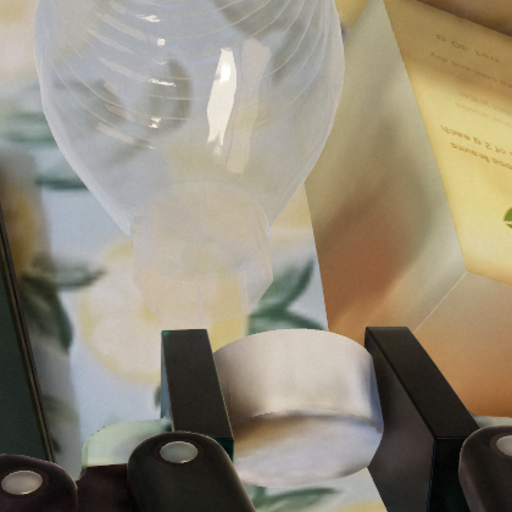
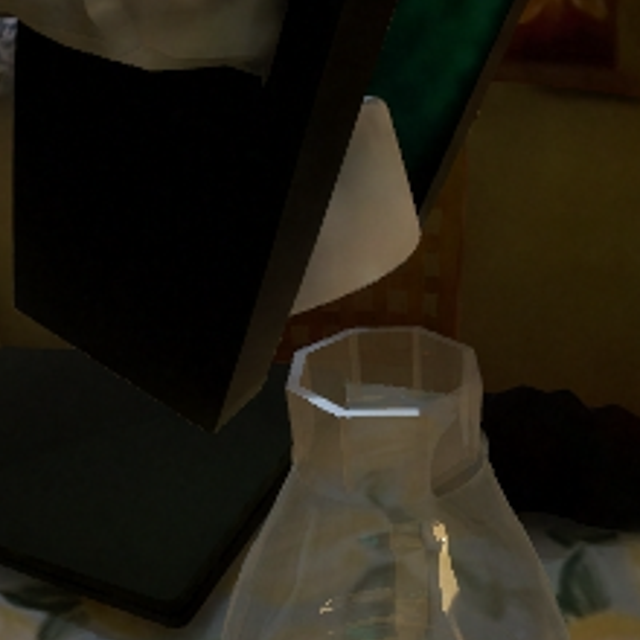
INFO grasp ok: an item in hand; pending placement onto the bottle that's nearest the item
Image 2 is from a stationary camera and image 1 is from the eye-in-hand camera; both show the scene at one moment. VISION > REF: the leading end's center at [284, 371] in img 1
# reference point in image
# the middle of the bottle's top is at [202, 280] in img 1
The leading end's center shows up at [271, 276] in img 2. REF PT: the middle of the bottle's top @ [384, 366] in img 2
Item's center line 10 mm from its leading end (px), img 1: [291, 428]
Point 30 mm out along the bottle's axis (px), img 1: [210, 428]
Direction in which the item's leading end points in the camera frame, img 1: [-0.01, -0.81, 0.58]
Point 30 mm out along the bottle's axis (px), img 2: [365, 99]
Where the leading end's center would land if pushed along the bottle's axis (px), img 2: [291, 412]
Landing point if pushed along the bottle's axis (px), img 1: [275, 301]
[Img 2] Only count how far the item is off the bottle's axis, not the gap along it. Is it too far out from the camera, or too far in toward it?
Too far in toward the camera, 9 mm.
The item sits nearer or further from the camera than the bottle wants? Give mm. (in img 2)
Nearer, 9 mm.
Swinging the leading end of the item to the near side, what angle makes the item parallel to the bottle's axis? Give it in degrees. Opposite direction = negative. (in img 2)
-3.4
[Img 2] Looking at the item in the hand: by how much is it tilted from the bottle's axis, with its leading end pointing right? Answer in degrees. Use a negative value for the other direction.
9.7
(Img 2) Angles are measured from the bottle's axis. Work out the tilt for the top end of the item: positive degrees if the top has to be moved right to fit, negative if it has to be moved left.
+9.7°
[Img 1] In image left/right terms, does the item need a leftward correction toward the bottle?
Yes
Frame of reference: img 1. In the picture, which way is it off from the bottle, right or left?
right
